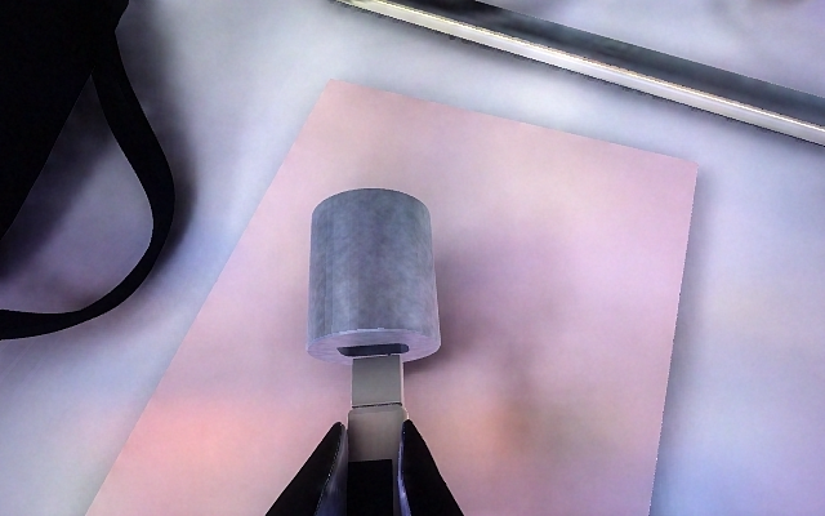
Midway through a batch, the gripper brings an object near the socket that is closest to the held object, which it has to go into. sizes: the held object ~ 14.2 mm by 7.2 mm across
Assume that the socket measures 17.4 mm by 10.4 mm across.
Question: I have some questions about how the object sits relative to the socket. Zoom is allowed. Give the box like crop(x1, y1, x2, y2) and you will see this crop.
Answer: crop(280, 236, 560, 516)
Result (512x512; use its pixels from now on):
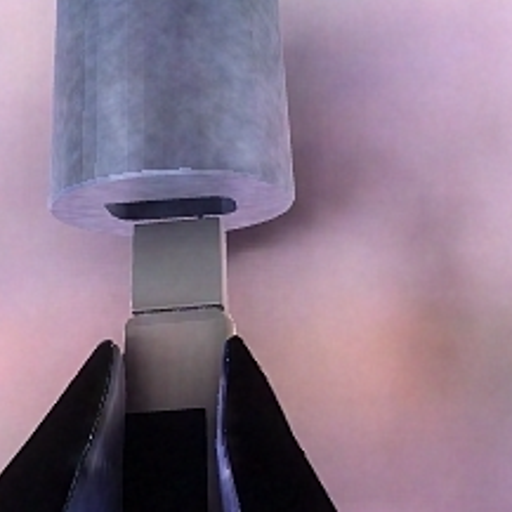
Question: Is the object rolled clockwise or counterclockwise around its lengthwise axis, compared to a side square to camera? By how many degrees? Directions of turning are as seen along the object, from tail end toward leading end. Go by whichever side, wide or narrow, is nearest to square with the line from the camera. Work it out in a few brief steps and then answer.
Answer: Across its leading end, its midline runs from (136, 229) to (222, 220)
Square to the camera, that would run from (135, 225) to (223, 224)
So it's rolled about 12° counterclockwise
So: Counterclockwise, 12 deg
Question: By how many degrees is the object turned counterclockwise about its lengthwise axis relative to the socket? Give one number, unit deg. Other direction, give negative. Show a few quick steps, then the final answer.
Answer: Across its leading end, its midline runs from (136, 229) to (222, 220)
Matched to the socket, that would run from (135, 228) to (223, 222)
So it's rolled about 4° counterclockwise
So: 4
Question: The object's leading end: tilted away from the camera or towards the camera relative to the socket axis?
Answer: Away
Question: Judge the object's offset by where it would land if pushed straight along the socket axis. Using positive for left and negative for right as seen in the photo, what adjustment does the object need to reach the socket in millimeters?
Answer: +0.8 mm
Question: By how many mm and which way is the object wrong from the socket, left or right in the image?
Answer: 0.8 mm right
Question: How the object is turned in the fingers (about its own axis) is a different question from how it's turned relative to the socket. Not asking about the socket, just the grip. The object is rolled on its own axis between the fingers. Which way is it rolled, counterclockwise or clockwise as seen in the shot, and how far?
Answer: Counterclockwise, 6°
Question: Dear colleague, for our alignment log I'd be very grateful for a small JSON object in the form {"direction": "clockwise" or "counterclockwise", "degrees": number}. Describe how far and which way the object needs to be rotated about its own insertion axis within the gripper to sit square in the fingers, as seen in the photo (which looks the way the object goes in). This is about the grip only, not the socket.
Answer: {"direction": "clockwise", "degrees": 6}
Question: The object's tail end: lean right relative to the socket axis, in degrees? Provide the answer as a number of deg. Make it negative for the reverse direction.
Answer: -1
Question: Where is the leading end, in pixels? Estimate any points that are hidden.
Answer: (179, 225)
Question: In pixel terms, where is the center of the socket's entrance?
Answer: (173, 208)
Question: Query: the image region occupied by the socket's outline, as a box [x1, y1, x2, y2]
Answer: [104, 196, 237, 220]
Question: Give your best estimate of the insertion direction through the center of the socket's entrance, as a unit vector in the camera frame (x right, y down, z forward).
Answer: [-0.06, -0.90, 0.43]
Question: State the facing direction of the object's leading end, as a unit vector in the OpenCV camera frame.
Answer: [-0.04, -0.83, 0.55]
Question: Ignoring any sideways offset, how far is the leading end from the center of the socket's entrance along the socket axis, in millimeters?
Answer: 2.3 mm
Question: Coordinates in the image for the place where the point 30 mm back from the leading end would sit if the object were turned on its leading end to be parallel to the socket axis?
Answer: (185, 471)
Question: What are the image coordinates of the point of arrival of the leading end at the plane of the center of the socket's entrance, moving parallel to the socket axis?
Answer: (179, 208)
